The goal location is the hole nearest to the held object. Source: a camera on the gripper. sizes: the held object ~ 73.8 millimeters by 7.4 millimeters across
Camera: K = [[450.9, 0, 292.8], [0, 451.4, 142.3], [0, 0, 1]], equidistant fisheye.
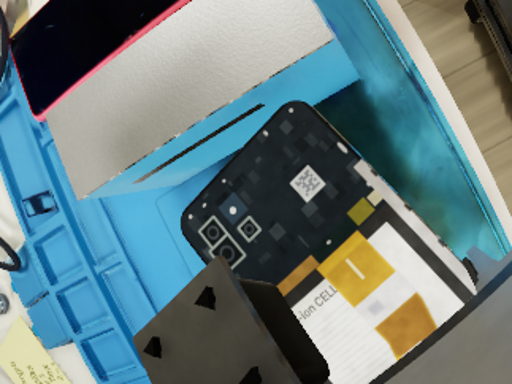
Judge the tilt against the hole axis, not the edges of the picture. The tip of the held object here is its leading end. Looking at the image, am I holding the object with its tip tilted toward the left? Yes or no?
Yes

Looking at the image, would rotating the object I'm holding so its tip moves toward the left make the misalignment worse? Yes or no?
Yes

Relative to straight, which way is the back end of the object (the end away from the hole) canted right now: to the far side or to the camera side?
Camera side

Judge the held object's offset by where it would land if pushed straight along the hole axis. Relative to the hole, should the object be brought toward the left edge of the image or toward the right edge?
It should be brought toward the left edge.

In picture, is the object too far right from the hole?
Yes

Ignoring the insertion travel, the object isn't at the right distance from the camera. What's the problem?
It's too close to the camera.

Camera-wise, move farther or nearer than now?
Farther

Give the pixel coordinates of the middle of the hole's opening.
(194, 146)

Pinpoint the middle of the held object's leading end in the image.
(234, 160)

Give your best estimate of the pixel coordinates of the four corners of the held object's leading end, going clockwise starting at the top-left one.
(287, 98), (293, 102), (187, 215), (177, 215)

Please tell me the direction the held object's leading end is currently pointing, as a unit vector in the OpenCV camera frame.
[-0.65, -0.69, 0.31]

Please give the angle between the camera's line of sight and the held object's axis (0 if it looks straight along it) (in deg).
69°

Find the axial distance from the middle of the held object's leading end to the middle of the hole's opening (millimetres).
17.6 mm

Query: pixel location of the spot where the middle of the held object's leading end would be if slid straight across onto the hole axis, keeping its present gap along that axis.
(211, 180)

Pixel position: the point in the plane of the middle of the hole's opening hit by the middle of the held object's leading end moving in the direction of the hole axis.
(214, 121)

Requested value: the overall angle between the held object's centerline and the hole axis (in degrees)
18°
